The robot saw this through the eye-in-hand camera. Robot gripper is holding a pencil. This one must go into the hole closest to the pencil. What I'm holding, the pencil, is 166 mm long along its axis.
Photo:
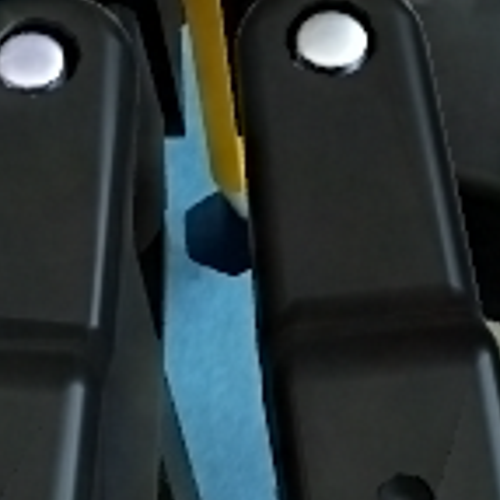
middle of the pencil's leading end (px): [248, 221]
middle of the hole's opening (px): [230, 231]
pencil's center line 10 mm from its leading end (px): [243, 181]
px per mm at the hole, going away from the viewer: 7.3
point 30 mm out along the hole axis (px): [228, 101]
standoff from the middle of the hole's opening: 2.8 mm
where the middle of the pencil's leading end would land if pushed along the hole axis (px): [247, 231]
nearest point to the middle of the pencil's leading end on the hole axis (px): [230, 220]
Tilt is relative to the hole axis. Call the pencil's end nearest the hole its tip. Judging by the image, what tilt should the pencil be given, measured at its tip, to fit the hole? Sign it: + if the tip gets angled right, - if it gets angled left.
-4°
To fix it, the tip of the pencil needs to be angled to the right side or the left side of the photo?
It needs to be angled to the left side.
